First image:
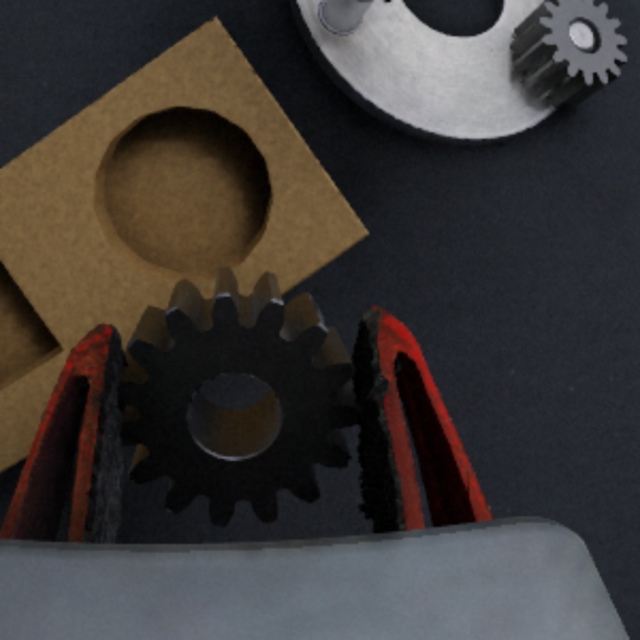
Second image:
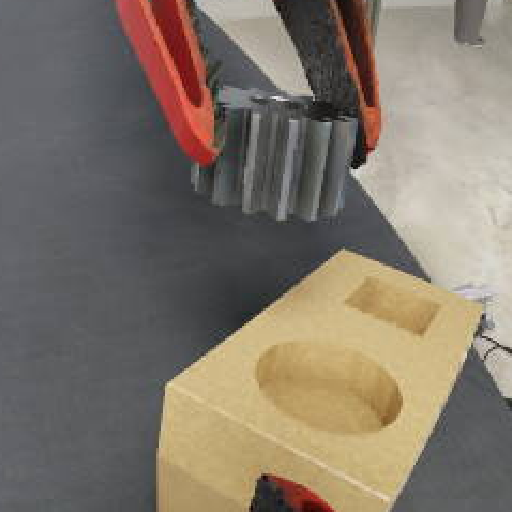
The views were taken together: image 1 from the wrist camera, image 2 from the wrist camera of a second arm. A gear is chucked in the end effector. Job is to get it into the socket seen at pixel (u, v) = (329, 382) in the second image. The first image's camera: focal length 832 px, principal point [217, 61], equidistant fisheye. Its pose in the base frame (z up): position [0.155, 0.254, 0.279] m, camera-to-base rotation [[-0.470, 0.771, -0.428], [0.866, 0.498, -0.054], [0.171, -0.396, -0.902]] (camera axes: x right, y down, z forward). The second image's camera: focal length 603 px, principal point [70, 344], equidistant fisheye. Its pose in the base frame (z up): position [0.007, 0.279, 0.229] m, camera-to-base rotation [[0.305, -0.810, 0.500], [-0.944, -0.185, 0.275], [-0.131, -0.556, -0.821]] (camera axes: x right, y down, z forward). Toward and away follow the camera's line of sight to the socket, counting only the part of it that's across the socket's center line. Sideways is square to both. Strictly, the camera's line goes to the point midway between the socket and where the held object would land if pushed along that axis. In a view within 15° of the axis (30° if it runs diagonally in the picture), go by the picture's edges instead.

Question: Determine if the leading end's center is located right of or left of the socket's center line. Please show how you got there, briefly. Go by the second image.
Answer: Leading end at [267, 191], socket at [329, 382]
Gap along the axis ≈ 44.6 mm
Pushed straight in, it lands at [245, 329]
Its miss has a component of 94.5 px left
Scale that way ≈ 3.38 px/mm
Offset = 94.5 / 3.38 = 28.0 mm
Final answer: left

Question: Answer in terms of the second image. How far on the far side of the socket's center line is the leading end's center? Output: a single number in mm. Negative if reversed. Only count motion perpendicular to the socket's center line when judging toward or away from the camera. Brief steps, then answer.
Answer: Leading end at [267, 191], socket at [329, 382]
Gap along the axis ≈ 44.6 mm
Pushed straight in, it lands at [245, 329]
Its miss has a component of 31.3 px away from the camera
Scale that way ≈ 1.83 px/mm
Offset = 31.3 / 1.83 = 17.1 mm
Final answer: 17.1
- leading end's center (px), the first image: [234, 372]
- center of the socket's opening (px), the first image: [182, 196]
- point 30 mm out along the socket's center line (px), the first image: [172, 211]
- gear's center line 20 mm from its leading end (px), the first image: [234, 407]
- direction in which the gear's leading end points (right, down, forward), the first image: [0.02, 0.07, 1.00]
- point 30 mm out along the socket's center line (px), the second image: [356, 287]
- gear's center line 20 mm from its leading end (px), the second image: [276, 120]
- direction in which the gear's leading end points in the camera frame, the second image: [0.01, 0.82, 0.57]
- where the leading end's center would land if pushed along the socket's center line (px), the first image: [236, 316]

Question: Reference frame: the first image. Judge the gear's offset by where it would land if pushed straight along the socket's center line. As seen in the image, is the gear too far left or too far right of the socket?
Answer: Too far right

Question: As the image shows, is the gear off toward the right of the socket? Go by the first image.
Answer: Yes
